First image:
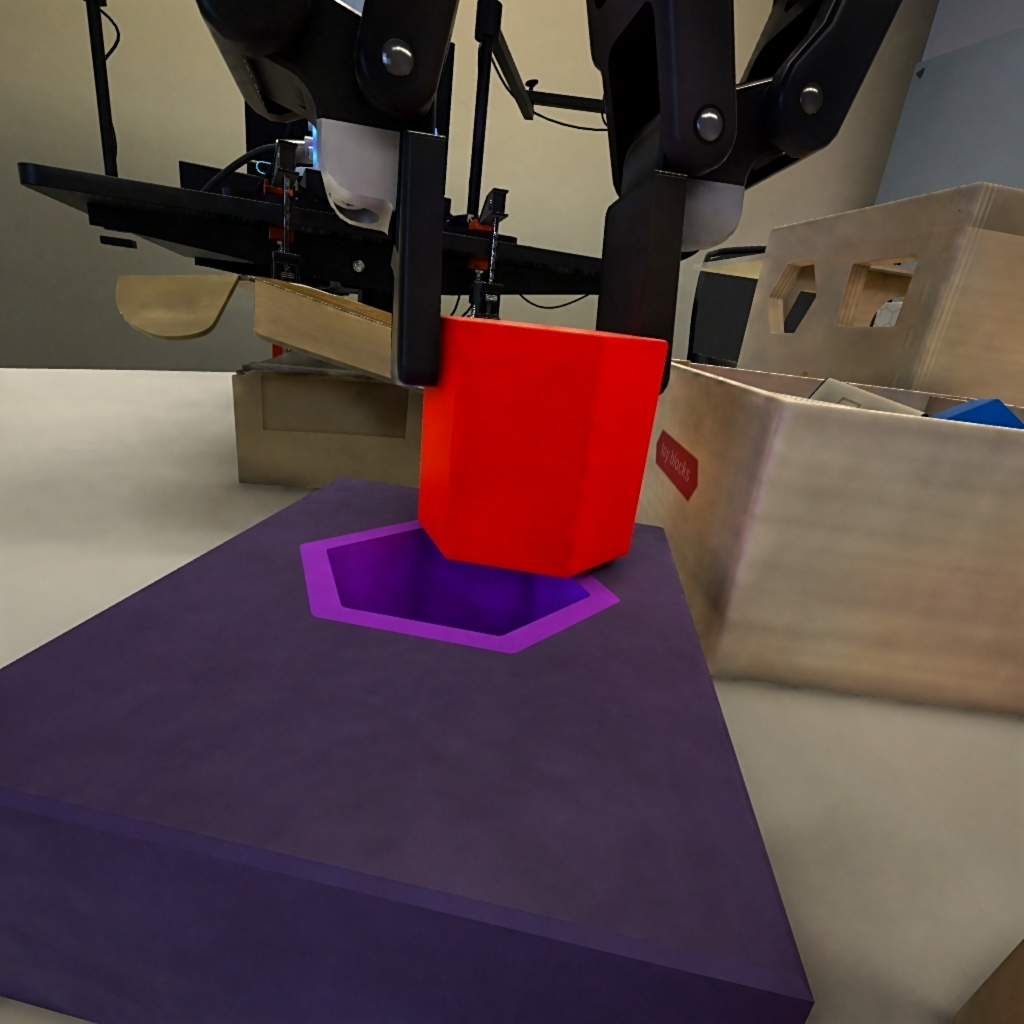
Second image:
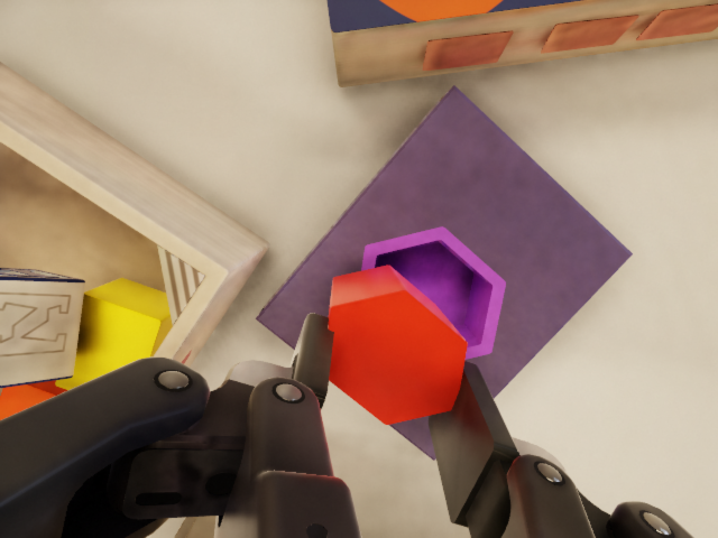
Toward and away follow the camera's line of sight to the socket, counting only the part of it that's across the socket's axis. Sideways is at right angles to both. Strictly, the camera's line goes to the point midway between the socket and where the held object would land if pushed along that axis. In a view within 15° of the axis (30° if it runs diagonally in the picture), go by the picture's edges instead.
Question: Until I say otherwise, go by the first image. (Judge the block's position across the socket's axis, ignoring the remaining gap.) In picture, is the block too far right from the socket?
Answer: Yes
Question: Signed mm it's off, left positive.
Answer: -11.3 mm
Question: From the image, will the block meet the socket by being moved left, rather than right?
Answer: Yes
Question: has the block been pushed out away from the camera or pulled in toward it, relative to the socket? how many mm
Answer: pushed out away from the camera, 13.0 mm
